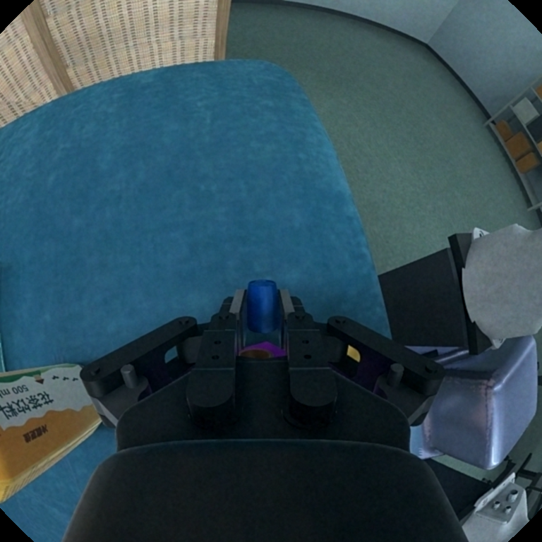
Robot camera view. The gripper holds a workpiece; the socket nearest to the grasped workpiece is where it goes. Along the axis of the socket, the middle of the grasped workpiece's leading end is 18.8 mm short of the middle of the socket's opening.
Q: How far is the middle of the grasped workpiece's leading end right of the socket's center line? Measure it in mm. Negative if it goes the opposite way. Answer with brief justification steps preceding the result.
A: Leading end at (262, 327), socket at (254, 356)
Gap along the axis ≈ 18.8 mm
Pushed straight in, it lands at (263, 353)
Its miss has a component of 9.1 px right
Scale that way ≈ 1.54 px/mm
Offset = 9.1 / 1.54 = 5.9 mm
=> +5.9
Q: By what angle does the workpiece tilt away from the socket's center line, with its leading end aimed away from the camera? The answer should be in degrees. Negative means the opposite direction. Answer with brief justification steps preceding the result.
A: If it were straight, the workpiece would be seen about 71° from end-on
It's seen about 66° from end-on
Its tail end leans 71 - 66 = 5° towards the camera, so its leading end points away from the camera
=> +5
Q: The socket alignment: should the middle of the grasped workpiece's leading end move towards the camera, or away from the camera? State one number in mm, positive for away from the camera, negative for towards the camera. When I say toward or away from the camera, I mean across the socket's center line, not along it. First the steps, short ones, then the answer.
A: Leading end at (262, 327), socket at (254, 356)
Gap along the axis ≈ 18.8 mm
Pushed straight in, it lands at (263, 353)
Its miss has a component of 1.9 px away from the camera
Scale that way ≈ 0.65 px/mm
Offset = 1.9 / 0.65 = 2.9 mm
=> -2.9
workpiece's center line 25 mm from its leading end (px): (262, 289)
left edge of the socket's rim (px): (238, 356)
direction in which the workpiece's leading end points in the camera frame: [0.00, 0.98, 0.20]
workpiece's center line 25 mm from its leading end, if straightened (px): (261, 288)
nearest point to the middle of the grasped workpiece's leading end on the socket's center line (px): (253, 328)
